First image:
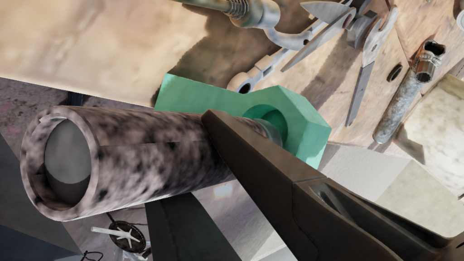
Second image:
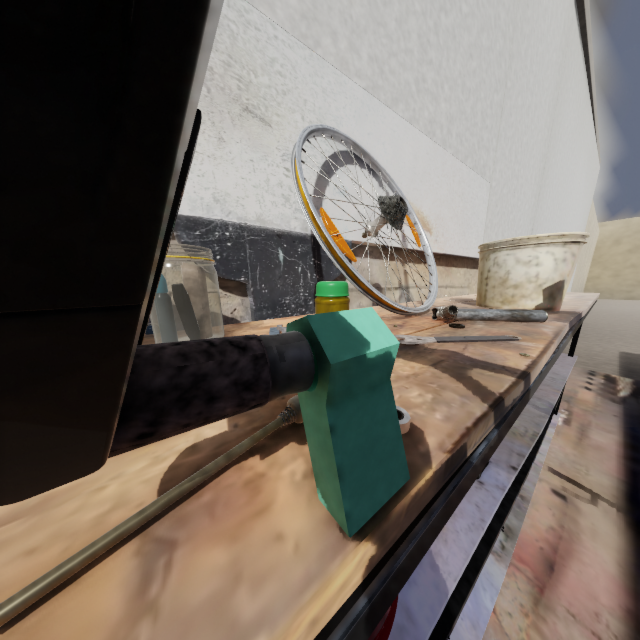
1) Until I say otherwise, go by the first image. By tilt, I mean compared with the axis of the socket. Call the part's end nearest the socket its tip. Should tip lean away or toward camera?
toward
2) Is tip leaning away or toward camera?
away
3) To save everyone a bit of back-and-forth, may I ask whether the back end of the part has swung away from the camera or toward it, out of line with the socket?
Toward
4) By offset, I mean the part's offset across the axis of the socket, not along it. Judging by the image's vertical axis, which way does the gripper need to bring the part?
Up
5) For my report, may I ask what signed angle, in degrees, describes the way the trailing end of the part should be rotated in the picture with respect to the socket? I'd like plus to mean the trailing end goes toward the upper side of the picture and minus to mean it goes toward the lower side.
+4°
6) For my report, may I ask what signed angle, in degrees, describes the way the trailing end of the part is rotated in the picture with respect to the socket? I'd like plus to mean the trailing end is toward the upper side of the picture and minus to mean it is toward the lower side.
-4°
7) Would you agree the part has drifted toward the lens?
Yes
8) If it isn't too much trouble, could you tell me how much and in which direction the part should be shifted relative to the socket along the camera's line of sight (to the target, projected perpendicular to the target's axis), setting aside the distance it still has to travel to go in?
1 mm away from the camera
